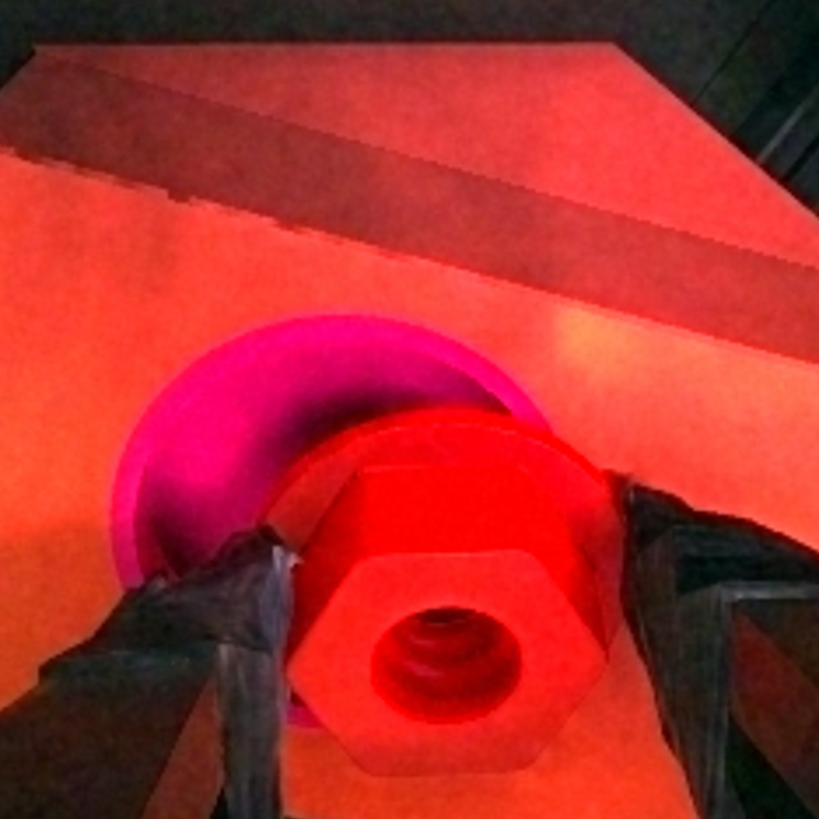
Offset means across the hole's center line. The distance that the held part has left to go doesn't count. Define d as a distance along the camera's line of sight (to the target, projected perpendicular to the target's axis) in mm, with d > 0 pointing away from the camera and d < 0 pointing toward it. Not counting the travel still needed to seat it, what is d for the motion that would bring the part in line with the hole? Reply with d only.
-1
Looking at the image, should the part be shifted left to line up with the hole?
Yes
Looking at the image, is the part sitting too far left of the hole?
No
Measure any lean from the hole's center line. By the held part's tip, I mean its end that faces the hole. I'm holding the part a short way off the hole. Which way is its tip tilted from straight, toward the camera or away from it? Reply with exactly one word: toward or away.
toward
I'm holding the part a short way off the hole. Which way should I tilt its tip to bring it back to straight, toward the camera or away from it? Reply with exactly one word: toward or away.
away
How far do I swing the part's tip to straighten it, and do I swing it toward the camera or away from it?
9°, away from the camera
